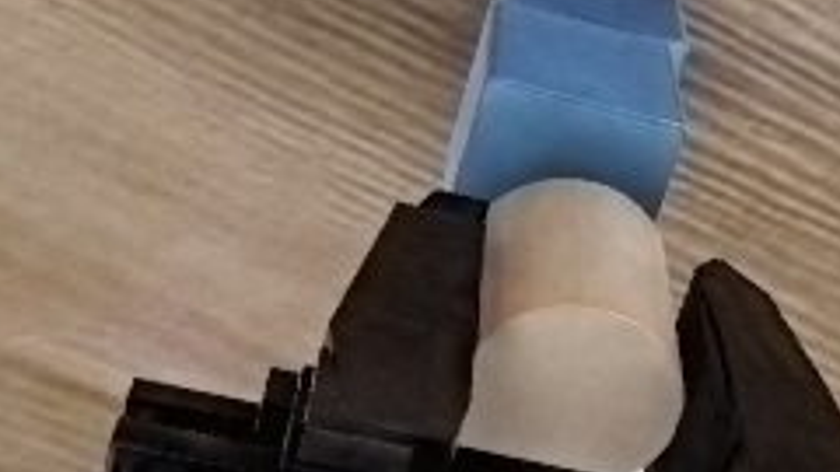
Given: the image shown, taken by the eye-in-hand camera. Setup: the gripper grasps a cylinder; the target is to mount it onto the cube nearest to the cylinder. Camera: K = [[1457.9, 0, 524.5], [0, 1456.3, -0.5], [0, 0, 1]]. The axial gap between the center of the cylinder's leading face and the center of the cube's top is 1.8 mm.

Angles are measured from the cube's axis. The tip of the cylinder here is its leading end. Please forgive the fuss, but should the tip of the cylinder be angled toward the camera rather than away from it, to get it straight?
No

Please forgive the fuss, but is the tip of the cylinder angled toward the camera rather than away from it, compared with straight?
Yes

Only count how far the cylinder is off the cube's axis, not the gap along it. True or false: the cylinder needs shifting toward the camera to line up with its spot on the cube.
True

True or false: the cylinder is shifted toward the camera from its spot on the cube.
False

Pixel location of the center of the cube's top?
[560, 190]

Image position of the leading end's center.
[563, 263]

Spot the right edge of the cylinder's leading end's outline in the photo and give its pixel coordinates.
[664, 261]

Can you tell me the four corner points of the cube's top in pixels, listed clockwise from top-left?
[485, 75], [692, 128], [629, 298], [432, 249]

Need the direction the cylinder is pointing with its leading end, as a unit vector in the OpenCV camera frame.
[0.00, -0.42, 0.91]

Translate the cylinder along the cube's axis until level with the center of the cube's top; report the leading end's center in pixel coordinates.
[563, 256]
